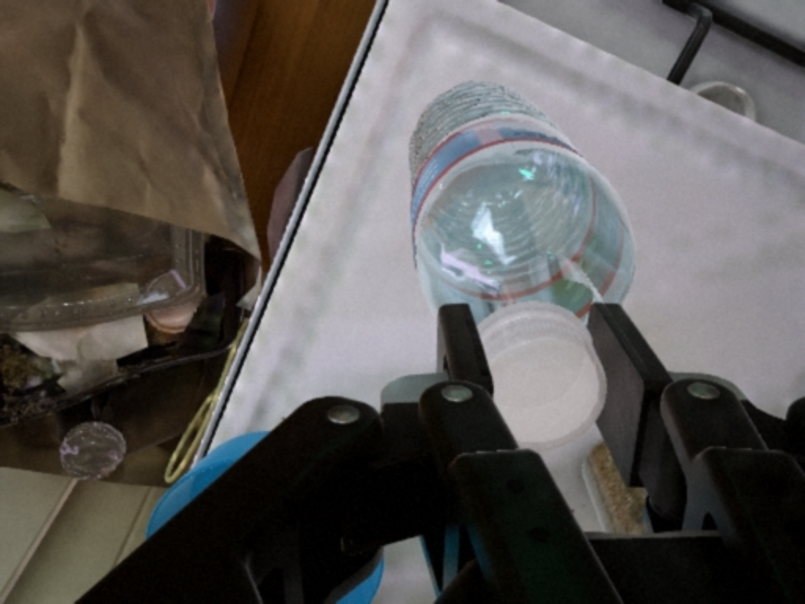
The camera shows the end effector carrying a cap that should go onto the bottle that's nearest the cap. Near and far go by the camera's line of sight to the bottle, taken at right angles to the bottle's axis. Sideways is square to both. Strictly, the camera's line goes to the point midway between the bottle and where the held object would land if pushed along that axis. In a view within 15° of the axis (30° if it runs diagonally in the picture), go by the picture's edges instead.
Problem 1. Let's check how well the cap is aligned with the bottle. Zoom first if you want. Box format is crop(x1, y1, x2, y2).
crop(360, 170, 670, 480)
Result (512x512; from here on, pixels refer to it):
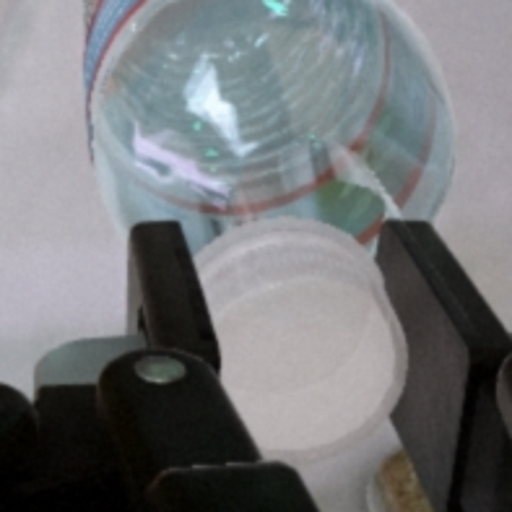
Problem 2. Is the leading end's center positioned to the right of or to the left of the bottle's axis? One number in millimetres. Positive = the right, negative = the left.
-8.7
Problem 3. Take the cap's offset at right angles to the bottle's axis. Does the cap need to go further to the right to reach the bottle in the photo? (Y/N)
Y
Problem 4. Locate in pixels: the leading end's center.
(277, 315)
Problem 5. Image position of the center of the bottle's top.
(325, 261)
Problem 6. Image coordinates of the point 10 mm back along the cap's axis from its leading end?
(291, 355)
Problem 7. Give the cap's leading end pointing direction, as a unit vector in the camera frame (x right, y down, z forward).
[-0.02, -0.42, 0.91]
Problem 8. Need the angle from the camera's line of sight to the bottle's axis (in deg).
27
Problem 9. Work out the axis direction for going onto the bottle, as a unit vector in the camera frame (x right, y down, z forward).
[-0.01, -0.39, 0.92]
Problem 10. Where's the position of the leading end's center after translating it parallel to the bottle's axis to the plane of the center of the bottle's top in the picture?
(258, 263)
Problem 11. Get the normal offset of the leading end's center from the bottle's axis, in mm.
9.5
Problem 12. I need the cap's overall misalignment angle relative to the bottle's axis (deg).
2
